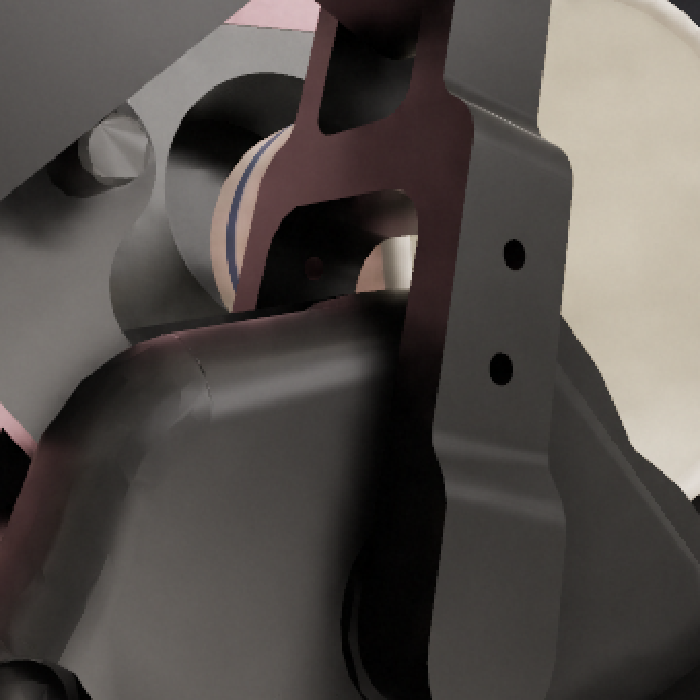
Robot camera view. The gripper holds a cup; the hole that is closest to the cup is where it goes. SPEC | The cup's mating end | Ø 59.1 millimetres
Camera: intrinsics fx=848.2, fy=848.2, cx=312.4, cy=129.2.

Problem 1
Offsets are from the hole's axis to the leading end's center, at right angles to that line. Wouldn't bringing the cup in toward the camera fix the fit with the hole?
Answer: No

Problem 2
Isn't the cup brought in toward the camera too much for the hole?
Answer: Yes

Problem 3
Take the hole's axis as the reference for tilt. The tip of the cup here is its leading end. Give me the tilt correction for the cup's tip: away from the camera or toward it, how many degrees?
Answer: Toward the camera, 7°

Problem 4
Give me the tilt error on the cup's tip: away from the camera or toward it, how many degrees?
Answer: Away from the camera, 7°

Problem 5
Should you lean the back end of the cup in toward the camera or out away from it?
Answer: away

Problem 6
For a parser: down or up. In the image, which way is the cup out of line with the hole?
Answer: down

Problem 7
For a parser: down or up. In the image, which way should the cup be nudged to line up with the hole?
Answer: up

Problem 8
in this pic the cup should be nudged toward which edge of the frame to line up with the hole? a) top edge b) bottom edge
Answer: a

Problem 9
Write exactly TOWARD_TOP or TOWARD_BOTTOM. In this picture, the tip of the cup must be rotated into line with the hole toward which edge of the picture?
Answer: TOWARD_BOTTOM

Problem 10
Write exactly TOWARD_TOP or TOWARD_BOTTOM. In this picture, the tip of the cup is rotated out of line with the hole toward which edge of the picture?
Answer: TOWARD_TOP

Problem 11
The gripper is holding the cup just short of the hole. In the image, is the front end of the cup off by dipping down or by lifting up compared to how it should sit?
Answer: up
